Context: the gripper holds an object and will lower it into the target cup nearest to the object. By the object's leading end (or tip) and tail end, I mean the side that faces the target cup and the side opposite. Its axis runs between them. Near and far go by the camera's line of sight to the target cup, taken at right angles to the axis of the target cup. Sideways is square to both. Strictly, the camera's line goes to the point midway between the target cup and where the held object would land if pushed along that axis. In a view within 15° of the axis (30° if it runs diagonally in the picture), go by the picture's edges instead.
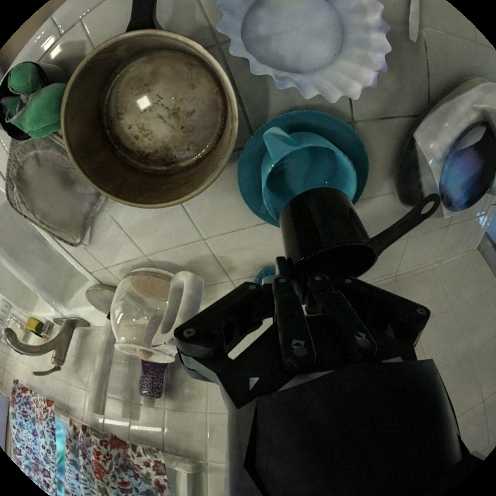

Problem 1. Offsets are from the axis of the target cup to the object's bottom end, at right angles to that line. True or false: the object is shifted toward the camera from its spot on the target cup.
False
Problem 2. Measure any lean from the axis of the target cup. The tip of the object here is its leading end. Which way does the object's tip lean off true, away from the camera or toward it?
Toward
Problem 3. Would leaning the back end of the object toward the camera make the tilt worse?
No
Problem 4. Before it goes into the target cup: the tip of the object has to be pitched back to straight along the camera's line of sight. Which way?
Away from the lens
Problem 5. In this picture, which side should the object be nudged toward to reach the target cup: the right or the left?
It should be nudged toward the right.
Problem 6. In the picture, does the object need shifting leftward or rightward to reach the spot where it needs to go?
It needs shifting rightward.
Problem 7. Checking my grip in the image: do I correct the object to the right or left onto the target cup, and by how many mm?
Right, 5.8 mm
